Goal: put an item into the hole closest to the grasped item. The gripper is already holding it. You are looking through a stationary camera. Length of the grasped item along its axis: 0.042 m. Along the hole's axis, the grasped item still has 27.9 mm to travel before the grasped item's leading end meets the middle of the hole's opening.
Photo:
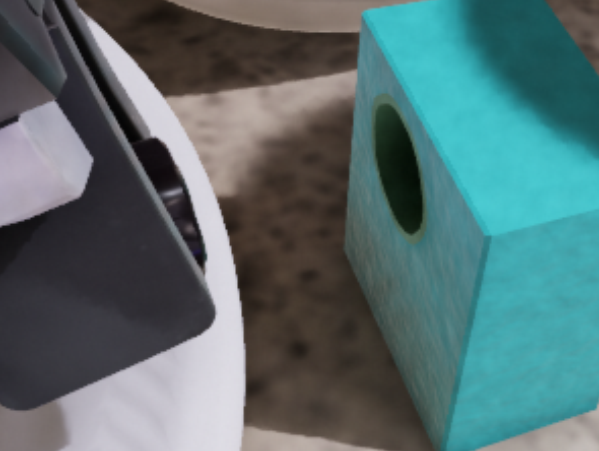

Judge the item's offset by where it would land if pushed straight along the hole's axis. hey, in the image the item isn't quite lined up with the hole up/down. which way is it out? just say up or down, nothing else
up

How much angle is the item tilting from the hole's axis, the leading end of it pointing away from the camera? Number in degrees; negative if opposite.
-4

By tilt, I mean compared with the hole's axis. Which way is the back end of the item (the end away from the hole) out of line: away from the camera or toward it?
Away from the camera

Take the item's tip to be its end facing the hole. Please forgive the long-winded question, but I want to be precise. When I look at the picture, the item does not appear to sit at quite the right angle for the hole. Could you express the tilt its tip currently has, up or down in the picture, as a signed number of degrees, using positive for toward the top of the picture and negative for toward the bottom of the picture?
+3°

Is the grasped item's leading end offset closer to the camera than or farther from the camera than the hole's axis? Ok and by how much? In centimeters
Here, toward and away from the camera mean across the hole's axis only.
Closer, 1.36 cm
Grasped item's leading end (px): (190, 207)
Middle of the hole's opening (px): (397, 168)
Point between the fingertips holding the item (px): (85, 267)
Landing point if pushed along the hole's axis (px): (430, 155)
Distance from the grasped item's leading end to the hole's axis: 1.36 cm
